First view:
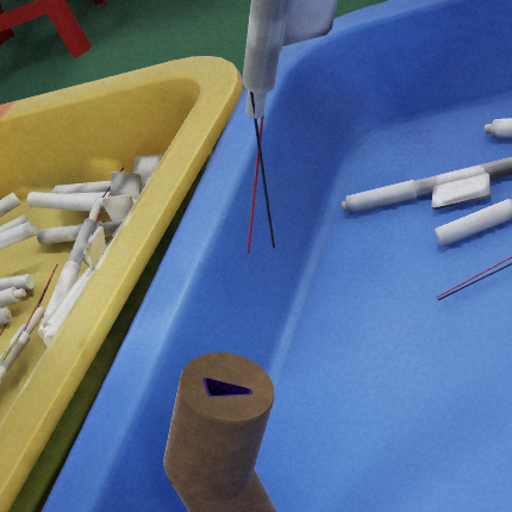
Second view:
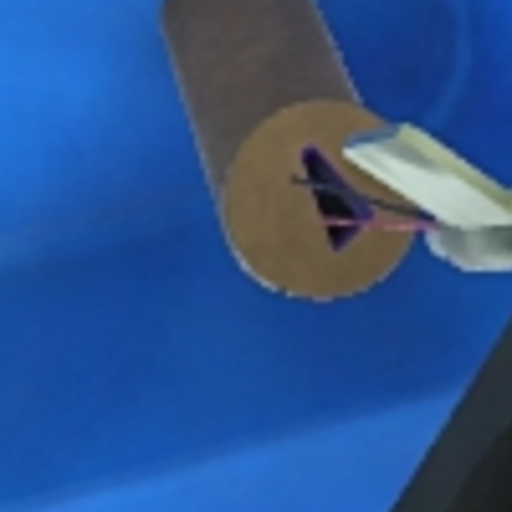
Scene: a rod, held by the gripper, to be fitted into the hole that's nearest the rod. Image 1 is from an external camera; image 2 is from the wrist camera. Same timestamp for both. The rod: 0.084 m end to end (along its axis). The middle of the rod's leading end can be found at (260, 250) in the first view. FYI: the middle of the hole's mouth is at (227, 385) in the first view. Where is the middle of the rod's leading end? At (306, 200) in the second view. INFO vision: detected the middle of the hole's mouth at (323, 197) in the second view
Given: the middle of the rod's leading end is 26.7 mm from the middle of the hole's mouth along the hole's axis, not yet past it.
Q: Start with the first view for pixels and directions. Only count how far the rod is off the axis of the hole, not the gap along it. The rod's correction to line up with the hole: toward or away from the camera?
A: Toward
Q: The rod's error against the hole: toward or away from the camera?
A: Away
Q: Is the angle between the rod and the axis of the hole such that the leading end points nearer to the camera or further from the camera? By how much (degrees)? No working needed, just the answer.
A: 12° further
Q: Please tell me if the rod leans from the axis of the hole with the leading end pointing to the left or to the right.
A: Right
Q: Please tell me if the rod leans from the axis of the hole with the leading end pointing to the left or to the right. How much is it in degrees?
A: 3° right
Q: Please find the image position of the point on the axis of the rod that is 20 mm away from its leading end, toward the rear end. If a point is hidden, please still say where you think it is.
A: (275, 155)
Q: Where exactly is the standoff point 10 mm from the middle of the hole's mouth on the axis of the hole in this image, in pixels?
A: (238, 342)
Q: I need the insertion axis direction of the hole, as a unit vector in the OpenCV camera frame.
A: [-0.19, 0.64, 0.74]
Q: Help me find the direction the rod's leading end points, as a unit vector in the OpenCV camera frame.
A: [-0.10, 0.50, 0.86]
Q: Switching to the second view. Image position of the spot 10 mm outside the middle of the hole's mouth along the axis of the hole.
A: (331, 193)
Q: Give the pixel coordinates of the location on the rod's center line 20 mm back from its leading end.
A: (390, 186)
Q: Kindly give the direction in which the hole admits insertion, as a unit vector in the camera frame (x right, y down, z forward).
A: [-0.07, 0.25, 0.96]
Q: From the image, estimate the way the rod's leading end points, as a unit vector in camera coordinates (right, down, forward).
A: [-0.28, 0.26, 0.92]
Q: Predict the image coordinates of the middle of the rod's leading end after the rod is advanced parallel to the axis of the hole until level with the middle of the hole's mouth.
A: (289, 210)
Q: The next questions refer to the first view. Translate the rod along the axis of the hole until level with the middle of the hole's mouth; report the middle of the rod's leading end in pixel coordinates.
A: (230, 373)
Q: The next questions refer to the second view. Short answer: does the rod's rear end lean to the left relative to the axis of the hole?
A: No
